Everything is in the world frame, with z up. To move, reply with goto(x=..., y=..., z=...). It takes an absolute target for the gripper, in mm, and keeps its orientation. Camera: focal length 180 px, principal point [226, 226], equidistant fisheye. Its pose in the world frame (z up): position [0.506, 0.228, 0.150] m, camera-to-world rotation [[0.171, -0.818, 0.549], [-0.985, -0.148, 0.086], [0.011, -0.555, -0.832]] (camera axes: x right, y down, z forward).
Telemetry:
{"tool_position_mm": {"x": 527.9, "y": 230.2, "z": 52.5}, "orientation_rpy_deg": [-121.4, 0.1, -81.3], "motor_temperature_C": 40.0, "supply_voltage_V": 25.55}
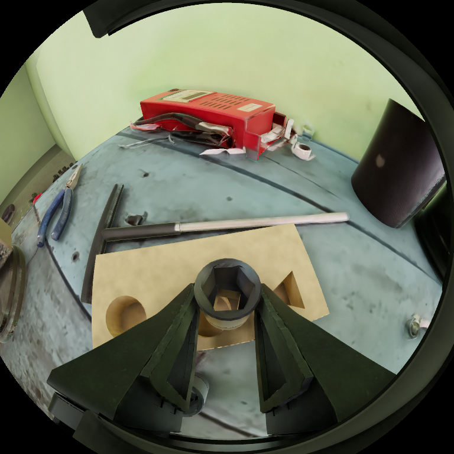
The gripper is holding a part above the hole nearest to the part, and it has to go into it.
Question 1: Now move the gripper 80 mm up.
goto(x=527.9, y=230.2, z=132.5)

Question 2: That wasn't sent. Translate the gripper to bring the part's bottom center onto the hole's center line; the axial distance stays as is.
goto(x=523.2, y=243.4, z=52.5)
